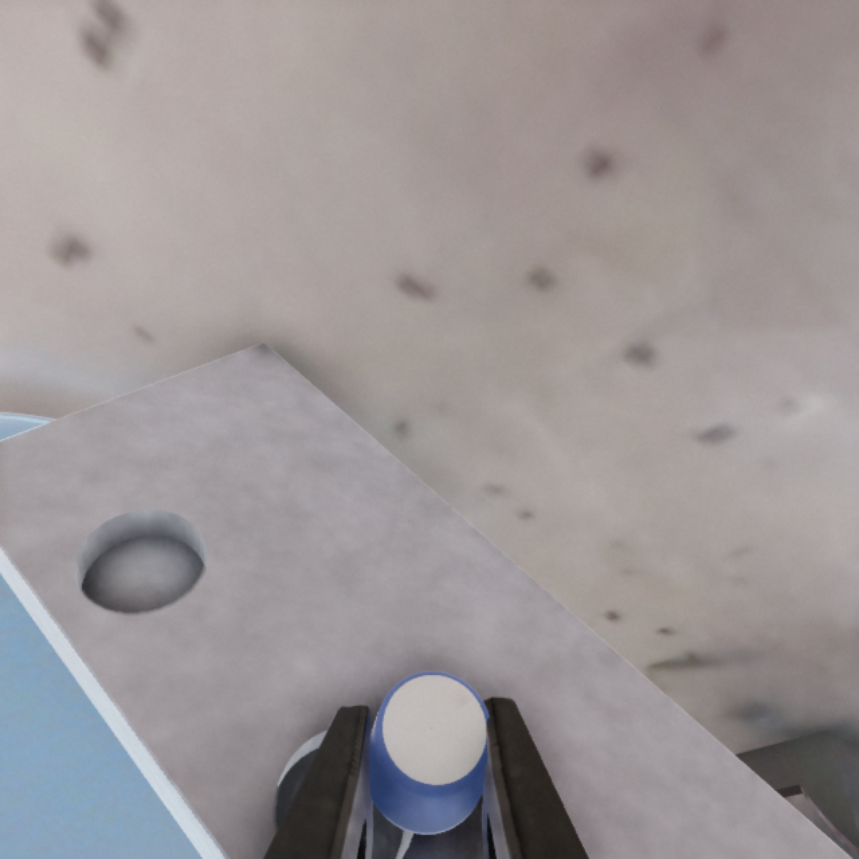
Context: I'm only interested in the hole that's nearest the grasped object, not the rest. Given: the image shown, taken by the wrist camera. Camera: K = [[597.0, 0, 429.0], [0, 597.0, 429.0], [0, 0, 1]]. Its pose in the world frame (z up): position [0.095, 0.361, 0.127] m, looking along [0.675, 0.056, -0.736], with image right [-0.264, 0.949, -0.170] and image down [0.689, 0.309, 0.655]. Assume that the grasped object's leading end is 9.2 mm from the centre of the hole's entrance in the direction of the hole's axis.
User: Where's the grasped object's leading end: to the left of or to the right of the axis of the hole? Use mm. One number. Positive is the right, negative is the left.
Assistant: 10.7
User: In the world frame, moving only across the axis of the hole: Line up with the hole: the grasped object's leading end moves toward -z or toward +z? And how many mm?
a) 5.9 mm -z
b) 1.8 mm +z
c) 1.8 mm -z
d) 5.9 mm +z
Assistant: d
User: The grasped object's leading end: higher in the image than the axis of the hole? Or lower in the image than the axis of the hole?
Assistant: higher
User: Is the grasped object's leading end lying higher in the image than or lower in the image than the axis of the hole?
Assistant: higher
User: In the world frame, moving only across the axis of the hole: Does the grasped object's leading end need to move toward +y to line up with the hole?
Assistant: no
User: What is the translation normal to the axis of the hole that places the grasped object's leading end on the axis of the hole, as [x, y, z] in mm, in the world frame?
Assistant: [0.0, -9.8, 5.9]
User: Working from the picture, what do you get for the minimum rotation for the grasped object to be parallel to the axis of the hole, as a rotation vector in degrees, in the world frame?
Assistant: [0, -1, -10]
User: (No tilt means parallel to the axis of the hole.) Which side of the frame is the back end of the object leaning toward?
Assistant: Left
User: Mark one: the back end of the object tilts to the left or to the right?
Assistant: left
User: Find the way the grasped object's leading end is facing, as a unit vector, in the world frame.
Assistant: [0.98, 0.17, -0.02]
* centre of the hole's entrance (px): (347, 802)
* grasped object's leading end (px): (425, 763)
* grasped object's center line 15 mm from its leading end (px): (434, 727)
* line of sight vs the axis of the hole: 16°
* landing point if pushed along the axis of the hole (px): (411, 779)
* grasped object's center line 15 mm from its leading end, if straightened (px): (452, 730)
